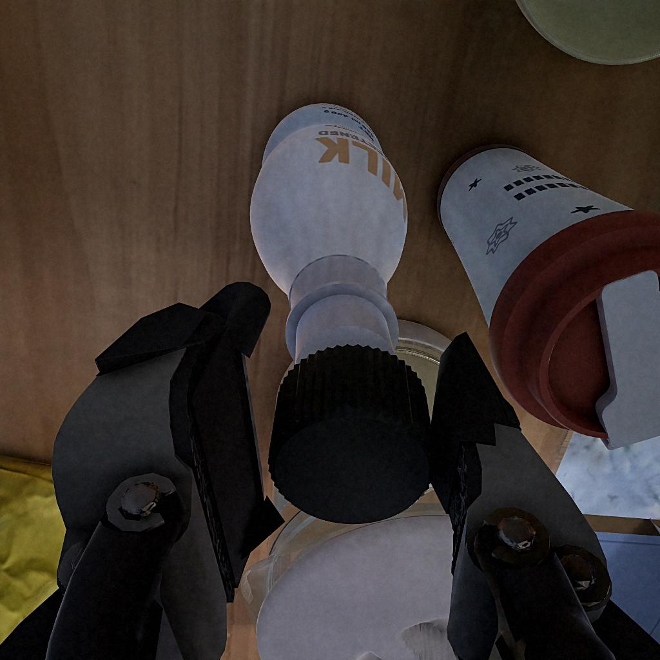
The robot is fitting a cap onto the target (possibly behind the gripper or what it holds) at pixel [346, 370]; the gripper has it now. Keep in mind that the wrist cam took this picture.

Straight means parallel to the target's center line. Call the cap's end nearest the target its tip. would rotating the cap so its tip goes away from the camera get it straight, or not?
yes
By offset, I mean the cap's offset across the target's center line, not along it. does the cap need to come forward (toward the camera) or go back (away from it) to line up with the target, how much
back, 8 mm
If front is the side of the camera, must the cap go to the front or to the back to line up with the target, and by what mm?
To the back, 8 mm.
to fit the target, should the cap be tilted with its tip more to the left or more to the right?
left
